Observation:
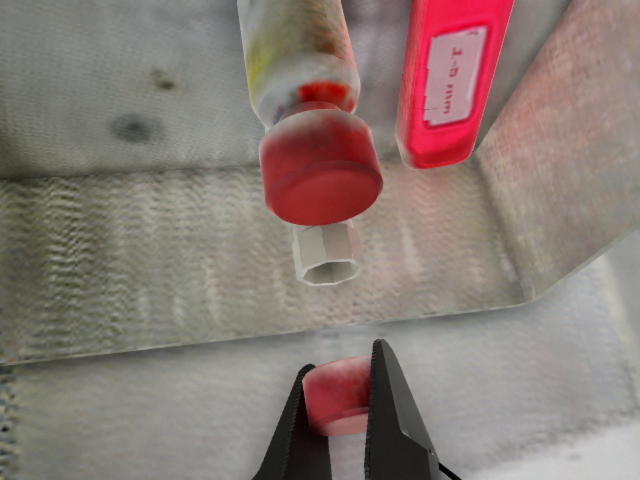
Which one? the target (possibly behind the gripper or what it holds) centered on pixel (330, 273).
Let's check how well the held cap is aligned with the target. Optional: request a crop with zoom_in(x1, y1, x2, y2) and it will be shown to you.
zoom_in(220, 190, 500, 470)
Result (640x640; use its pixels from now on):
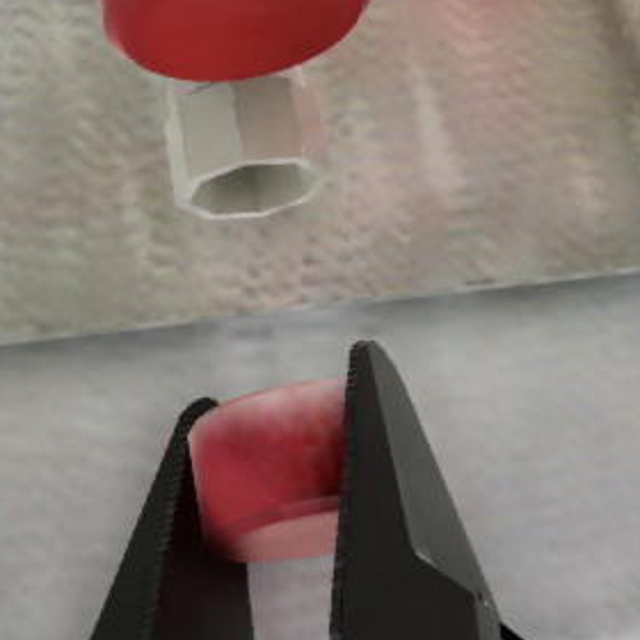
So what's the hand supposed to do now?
Tilt the held cap's tail end 5 degrees further from the camera, pivoting on its leading end. Shift the held cap 6.6 mm nearer to the camera. Then push it straight on.
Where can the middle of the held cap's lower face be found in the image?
(291, 415)
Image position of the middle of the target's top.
(253, 190)
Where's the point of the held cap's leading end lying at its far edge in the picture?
(296, 443)
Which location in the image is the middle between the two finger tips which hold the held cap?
(289, 374)
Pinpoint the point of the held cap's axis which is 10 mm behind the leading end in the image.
(308, 507)
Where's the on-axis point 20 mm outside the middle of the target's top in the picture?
(283, 363)
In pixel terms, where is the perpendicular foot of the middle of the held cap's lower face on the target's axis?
(290, 402)
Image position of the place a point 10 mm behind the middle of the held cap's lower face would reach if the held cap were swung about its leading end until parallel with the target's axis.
(307, 509)
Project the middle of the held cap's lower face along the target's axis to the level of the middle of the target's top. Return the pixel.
(255, 211)
